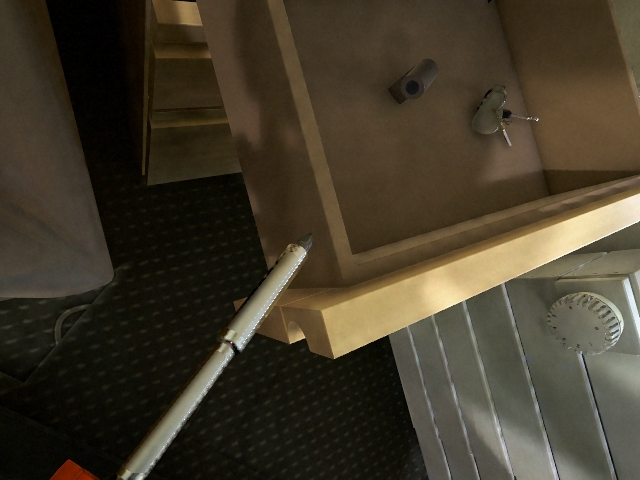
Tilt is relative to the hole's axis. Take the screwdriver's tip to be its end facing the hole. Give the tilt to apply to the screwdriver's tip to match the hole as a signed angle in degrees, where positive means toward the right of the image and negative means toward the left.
+3.0°
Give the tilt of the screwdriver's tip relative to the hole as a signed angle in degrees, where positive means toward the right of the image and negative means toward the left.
-3.0°
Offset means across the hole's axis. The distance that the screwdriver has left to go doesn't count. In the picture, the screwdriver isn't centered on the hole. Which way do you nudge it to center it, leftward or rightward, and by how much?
Leftward, 10 mm
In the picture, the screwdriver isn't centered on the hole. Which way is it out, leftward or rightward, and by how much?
Rightward, 10 mm
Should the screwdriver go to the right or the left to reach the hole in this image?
The left
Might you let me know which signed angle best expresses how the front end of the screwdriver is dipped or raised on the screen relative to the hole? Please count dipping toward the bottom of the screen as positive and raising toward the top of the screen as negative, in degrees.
+3.4°
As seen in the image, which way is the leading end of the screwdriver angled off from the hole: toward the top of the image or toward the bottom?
bottom
